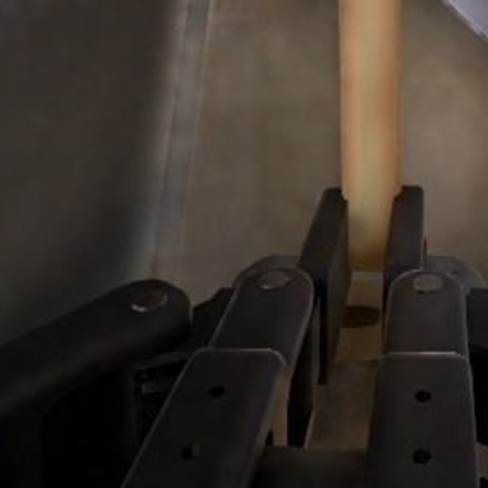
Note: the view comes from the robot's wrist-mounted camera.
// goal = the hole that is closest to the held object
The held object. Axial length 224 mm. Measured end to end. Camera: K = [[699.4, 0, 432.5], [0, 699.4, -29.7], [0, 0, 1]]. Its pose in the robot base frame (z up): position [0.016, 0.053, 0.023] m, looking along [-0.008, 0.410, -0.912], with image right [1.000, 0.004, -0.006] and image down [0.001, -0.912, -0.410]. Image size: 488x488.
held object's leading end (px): [372, 259]
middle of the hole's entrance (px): [347, 316]
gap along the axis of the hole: 10.8 mm
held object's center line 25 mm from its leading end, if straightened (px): [373, 145]
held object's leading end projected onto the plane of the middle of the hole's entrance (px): [371, 310]
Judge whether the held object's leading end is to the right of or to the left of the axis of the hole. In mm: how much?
right, 5.3 mm
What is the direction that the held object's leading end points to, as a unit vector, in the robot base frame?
[-0.03, -0.84, -0.54]
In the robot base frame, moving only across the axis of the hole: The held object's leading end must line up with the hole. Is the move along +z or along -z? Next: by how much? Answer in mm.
+z, 3.1 mm
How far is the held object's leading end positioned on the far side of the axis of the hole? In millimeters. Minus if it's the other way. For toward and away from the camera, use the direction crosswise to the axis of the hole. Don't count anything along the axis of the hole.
2.7
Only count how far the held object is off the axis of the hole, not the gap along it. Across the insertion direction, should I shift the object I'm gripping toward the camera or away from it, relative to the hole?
I should shift it toward the camera.
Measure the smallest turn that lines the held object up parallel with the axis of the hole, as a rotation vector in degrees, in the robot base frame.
[-14, -1, 2]
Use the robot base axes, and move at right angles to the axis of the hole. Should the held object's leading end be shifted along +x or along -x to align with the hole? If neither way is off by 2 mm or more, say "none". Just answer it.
-x
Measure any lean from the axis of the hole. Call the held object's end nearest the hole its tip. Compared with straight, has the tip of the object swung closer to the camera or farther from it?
farther
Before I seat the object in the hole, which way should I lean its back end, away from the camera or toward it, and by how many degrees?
Away from the camera, by 14 degrees.
